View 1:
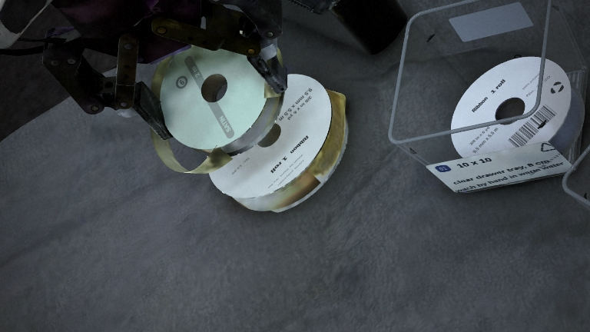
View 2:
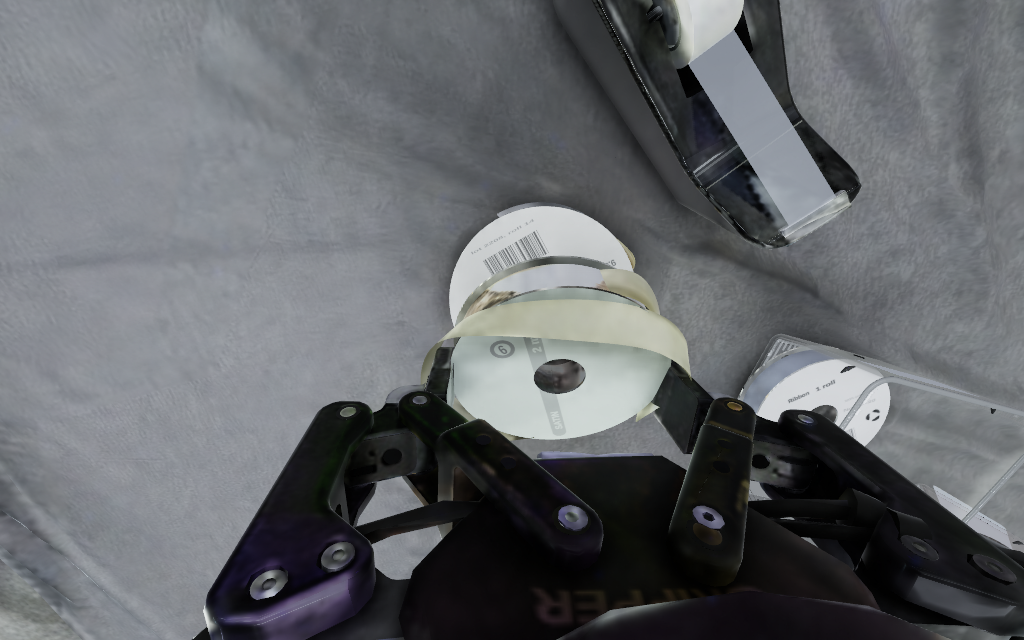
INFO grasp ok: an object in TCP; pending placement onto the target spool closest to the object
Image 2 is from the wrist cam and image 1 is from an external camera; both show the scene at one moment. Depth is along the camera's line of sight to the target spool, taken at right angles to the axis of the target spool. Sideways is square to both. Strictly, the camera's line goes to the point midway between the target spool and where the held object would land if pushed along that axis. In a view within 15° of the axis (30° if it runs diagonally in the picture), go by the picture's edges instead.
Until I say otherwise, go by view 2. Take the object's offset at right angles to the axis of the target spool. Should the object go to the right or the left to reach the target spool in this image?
The right
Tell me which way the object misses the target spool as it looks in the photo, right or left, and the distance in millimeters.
Left, 0.9 millimeters
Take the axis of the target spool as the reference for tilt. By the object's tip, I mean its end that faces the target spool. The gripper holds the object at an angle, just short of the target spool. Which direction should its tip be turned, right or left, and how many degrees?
Left, 7 degrees
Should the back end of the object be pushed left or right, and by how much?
Right, 7°
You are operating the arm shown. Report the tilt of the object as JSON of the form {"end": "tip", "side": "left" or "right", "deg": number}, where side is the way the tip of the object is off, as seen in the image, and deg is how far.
{"end": "tip", "side": "right", "deg": 7}
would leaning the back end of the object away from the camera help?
no
